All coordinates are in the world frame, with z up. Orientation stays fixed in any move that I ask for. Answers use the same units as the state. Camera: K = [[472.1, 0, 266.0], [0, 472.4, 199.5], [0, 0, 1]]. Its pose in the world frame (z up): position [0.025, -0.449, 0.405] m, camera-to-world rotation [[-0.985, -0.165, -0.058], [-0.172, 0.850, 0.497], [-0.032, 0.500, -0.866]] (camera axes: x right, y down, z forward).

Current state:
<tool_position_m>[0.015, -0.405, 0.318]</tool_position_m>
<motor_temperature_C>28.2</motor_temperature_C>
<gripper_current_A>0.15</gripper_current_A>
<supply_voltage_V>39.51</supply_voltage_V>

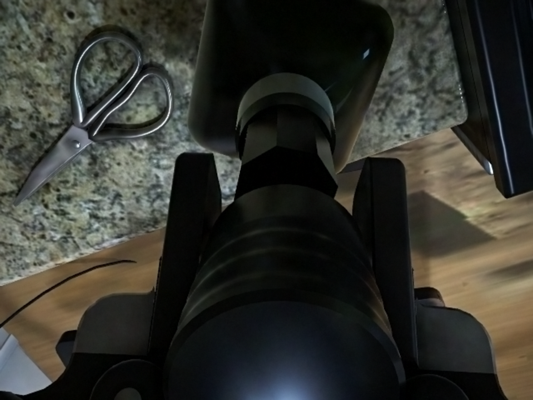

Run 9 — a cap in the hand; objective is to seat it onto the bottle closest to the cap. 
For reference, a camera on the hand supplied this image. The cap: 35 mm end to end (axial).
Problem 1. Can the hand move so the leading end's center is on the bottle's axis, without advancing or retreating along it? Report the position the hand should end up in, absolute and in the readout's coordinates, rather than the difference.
[0.015, -0.405, 0.318]
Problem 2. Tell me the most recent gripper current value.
0.15 A
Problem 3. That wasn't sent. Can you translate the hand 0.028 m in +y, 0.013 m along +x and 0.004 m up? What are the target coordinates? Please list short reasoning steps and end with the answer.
Now at [0.015, -0.405, 0.318]
Move by [0.013, 0.028, 0.004]
x: 0.015 + 0.013 = 0.028
y: -0.405 + 0.028 = -0.377
z: 0.318 + 0.004 = 0.322
Answer: [0.028, -0.377, 0.322]
